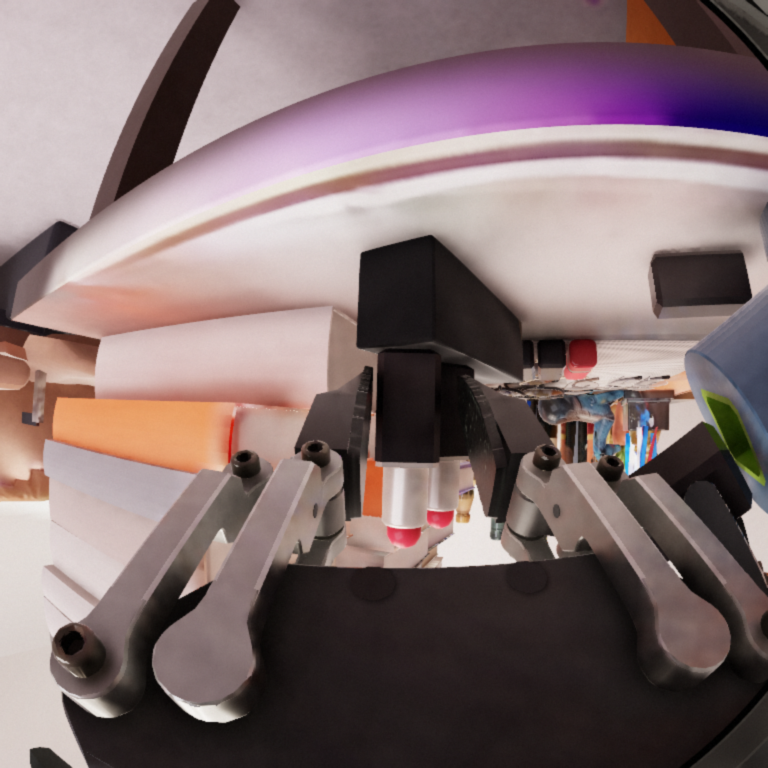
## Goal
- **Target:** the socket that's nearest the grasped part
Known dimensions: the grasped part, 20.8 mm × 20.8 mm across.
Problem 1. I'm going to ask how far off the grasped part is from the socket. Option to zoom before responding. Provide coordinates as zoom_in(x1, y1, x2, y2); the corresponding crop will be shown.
zoom_in(578, 360, 768, 550)
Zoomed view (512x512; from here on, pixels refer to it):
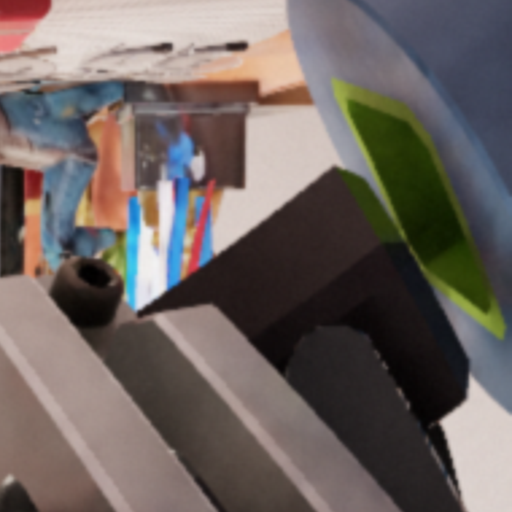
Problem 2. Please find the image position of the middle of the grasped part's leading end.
x=419, y=267
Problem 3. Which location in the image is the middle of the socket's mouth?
x=417, y=201
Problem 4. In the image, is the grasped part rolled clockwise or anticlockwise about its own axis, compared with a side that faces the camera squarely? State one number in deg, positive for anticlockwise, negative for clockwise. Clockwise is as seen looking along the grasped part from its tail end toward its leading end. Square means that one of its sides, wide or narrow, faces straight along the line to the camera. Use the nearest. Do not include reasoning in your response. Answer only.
-36
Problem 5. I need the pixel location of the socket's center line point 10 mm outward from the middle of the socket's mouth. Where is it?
x=343, y=256
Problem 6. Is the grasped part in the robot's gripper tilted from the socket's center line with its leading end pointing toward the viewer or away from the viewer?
Toward
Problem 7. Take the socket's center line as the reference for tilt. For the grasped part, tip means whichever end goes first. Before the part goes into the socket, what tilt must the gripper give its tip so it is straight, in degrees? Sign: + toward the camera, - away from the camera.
-12°
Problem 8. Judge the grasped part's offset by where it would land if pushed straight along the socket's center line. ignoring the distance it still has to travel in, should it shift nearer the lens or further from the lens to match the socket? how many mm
further from the lens, 8.8 mm
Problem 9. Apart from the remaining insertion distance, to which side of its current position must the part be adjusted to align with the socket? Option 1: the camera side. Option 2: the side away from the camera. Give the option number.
2
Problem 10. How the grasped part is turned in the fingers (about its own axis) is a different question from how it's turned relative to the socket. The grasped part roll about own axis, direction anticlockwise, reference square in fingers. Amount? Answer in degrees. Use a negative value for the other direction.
-8
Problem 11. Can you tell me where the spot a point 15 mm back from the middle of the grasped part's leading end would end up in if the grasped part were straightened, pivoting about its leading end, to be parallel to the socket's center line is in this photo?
x=292, y=356
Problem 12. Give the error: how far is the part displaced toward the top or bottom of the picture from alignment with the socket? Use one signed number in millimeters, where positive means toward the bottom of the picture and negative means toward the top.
+5.4 mm
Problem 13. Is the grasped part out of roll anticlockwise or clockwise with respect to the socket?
Clockwise
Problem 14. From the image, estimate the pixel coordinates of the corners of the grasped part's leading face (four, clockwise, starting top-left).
x=347, y=150, x=407, y=243, x=428, y=287, x=487, y=395
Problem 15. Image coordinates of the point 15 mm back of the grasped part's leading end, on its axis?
x=294, y=359
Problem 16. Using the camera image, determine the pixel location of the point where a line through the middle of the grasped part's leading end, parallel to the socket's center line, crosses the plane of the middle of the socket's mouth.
x=461, y=235
